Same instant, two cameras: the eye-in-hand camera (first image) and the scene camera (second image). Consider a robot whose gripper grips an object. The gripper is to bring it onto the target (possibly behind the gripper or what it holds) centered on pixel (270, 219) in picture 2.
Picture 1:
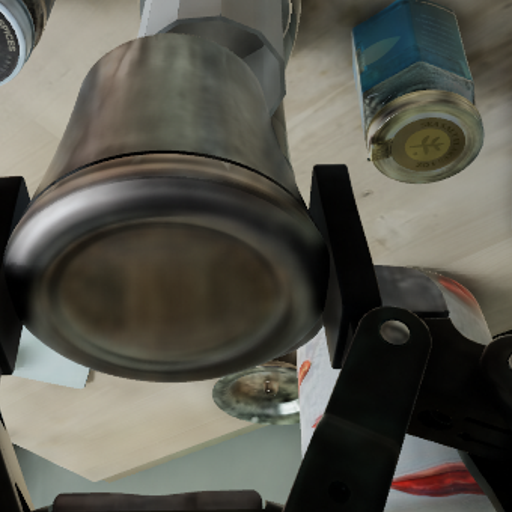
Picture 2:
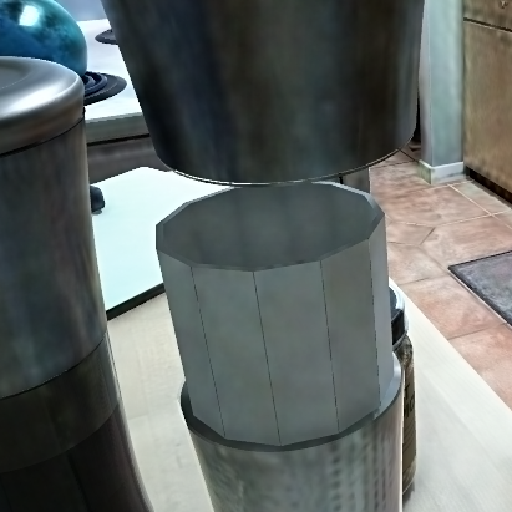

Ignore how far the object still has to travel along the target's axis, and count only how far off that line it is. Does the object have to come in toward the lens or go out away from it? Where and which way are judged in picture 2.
in

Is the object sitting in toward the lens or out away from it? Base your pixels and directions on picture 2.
out

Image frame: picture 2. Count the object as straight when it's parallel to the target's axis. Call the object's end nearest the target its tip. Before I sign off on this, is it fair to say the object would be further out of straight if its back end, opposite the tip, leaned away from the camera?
No

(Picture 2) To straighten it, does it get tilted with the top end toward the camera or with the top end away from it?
Top away

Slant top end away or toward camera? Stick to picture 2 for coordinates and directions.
away

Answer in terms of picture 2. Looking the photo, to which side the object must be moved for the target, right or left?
Left

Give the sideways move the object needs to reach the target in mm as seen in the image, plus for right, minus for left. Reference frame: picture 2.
-5.4 mm
